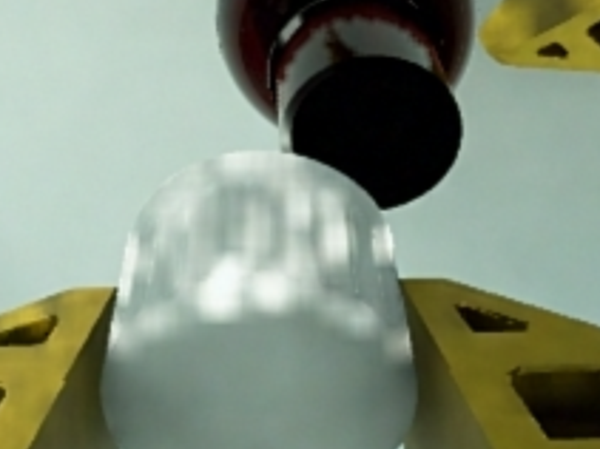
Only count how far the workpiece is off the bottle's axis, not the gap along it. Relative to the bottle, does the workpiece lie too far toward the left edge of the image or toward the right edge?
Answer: It lies too far toward the left edge.
